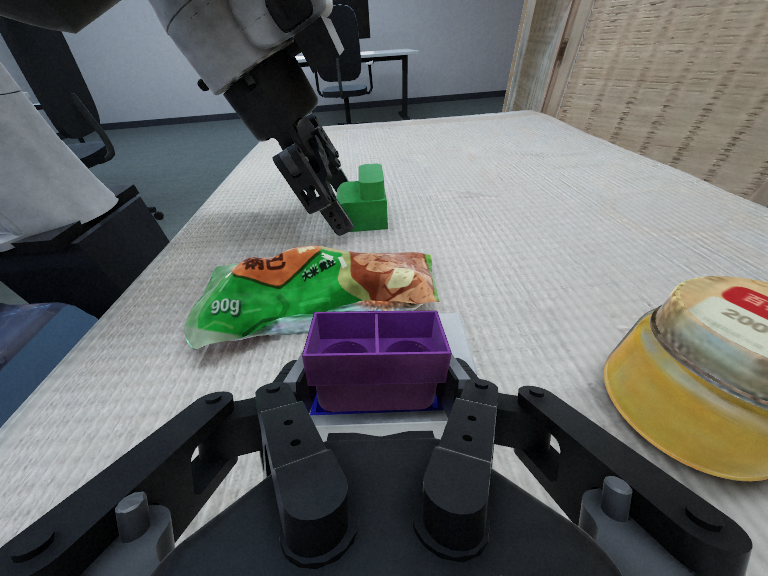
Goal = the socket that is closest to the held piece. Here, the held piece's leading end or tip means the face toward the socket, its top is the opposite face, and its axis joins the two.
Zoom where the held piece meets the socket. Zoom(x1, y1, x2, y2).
zoom(300, 280, 530, 510)
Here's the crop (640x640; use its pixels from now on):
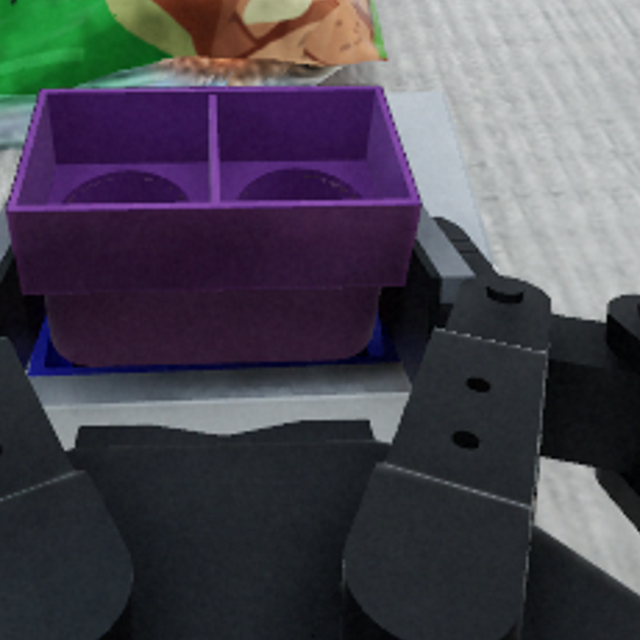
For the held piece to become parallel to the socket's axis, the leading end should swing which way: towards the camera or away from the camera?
Away
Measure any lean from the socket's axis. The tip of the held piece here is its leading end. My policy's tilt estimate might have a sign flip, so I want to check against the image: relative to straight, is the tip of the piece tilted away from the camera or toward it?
The tip is tilted toward the camera.
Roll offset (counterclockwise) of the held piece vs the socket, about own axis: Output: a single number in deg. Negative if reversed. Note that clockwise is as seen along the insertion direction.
2
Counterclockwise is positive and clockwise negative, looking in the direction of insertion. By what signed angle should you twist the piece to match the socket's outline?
-2°
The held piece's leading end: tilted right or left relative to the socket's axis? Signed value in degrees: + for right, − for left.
-5
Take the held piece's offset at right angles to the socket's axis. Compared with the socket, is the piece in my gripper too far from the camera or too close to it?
It's too close to the camera.
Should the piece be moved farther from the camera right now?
Yes
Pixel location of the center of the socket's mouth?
(213, 282)
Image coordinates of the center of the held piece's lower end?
(212, 299)
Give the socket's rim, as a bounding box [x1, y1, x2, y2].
[43, 207, 385, 368]
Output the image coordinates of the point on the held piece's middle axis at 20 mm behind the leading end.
(213, 224)
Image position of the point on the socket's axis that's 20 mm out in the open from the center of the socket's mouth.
(206, 226)
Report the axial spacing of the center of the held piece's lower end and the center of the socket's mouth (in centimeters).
0.53
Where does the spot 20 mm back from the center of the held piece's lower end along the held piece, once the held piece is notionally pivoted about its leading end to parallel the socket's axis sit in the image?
(205, 241)
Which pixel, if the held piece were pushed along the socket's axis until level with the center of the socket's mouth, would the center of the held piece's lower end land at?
(214, 312)
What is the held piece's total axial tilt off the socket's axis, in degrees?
12
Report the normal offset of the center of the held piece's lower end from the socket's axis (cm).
0.65
